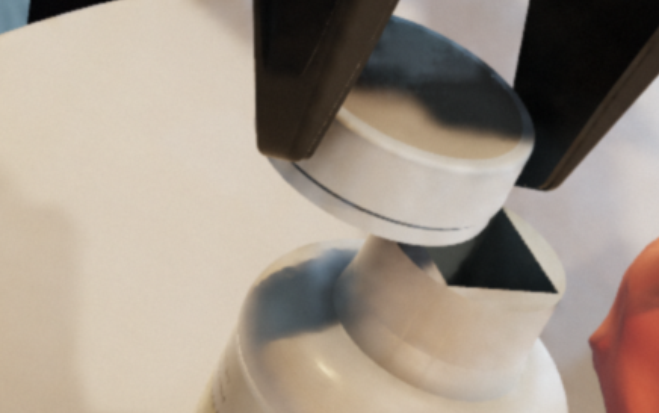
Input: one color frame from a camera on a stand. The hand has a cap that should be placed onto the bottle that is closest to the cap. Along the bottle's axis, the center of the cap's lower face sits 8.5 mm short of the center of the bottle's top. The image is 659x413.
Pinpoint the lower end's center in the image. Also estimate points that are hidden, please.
(375, 160)
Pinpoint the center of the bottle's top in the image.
(476, 244)
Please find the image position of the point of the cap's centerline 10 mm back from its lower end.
(402, 107)
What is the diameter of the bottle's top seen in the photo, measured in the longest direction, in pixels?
200 px
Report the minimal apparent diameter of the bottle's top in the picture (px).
98 px
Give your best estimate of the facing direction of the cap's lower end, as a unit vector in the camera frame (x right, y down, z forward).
[-0.41, 0.78, 0.47]
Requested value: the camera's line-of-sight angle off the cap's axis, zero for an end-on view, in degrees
60°
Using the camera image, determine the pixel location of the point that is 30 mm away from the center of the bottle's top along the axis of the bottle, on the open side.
(563, 88)
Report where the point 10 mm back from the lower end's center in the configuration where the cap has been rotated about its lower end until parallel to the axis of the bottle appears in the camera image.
(402, 107)
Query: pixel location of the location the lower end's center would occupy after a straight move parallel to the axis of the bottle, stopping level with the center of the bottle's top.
(352, 205)
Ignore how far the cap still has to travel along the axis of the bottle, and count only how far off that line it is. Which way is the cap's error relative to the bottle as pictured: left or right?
Left
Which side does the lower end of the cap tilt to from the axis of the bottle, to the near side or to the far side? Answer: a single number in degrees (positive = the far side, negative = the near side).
1
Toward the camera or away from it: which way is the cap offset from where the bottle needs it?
Toward
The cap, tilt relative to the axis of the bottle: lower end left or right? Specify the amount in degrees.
0°
